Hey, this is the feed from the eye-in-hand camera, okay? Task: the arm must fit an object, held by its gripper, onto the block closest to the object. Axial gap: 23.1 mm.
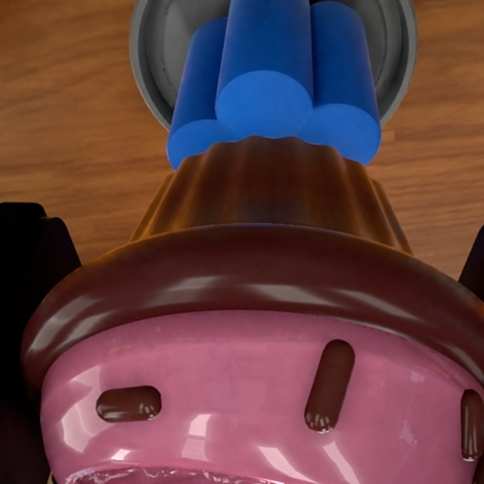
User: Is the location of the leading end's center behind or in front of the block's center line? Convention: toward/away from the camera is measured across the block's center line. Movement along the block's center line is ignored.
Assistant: in front
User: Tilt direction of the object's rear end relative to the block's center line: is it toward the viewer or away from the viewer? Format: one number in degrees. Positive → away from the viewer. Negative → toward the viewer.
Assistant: 0
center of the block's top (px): [273, 165]
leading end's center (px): [270, 224]
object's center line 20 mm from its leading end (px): [265, 350]
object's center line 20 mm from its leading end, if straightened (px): [266, 350]
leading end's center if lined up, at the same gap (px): [270, 266]
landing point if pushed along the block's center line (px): [274, 123]
